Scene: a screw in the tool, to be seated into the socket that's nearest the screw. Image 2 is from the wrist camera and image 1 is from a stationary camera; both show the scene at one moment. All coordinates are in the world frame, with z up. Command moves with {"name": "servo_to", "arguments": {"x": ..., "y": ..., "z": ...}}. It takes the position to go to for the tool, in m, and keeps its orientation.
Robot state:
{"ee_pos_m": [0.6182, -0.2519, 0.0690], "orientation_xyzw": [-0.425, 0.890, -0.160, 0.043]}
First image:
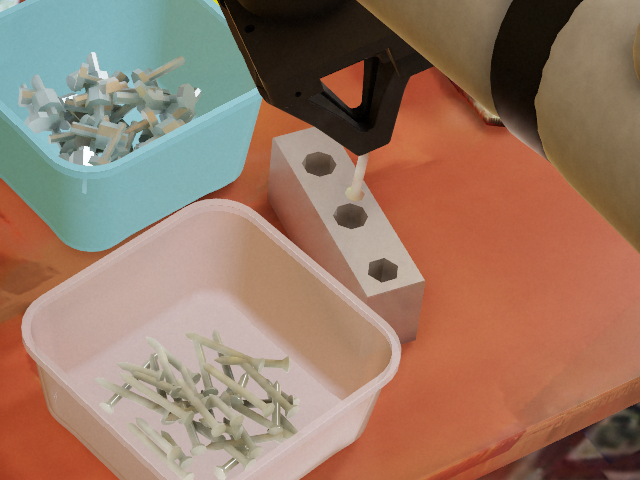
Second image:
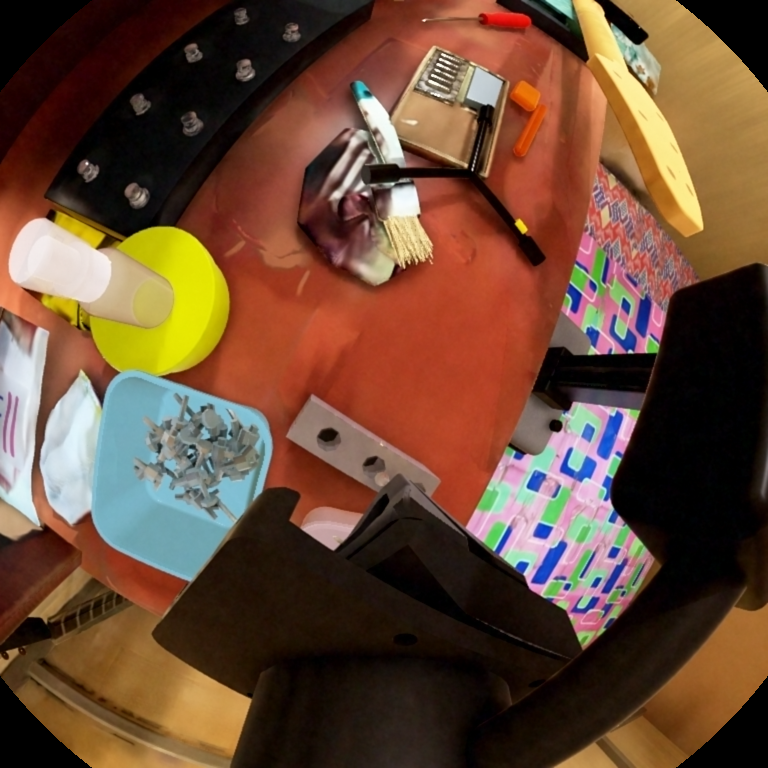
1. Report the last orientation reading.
[-0.425, 0.890, -0.160, 0.043]
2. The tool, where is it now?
[0.6182, -0.2519, 0.0690]
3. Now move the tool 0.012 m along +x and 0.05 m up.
{"name": "servo_to", "arguments": {"x": 0.6302, "y": -0.2519, "z": 0.1190}}
